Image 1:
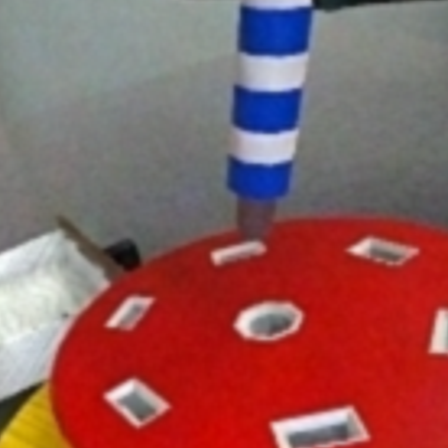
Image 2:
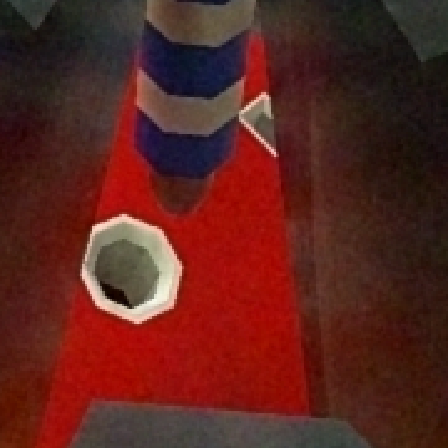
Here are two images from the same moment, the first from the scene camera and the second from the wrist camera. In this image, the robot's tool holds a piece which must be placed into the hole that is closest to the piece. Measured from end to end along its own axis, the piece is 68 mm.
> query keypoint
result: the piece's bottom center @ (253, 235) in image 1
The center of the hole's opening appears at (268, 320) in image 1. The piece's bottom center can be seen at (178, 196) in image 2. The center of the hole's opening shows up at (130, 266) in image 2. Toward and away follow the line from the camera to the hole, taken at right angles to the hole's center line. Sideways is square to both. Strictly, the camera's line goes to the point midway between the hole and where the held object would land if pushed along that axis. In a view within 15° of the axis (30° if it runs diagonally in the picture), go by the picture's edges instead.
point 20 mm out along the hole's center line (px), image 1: (250, 240)
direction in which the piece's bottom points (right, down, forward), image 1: [0.06, 0.86, 0.50]
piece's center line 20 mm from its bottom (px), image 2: (190, 85)
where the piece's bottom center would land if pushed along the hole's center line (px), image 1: (269, 313)
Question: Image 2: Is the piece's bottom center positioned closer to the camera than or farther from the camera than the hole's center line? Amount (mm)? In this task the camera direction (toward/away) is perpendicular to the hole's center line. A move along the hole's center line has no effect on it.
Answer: 2.5 mm closer
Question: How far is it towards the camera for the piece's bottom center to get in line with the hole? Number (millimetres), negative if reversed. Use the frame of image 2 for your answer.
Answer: -2.5
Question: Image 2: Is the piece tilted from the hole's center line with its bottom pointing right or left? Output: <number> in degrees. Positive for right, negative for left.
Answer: 14.9
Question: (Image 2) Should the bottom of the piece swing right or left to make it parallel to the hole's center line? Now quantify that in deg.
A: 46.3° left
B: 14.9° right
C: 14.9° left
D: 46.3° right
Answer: C
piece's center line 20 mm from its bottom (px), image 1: (262, 147)
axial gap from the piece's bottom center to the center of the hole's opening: 19.9 mm
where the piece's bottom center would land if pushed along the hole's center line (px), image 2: (128, 285)
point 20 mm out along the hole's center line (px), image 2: (180, 177)
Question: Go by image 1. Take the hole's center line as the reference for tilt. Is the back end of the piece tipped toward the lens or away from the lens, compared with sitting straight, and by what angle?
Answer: Toward the lens, 4.6°
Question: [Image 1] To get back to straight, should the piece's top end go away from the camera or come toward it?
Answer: Away
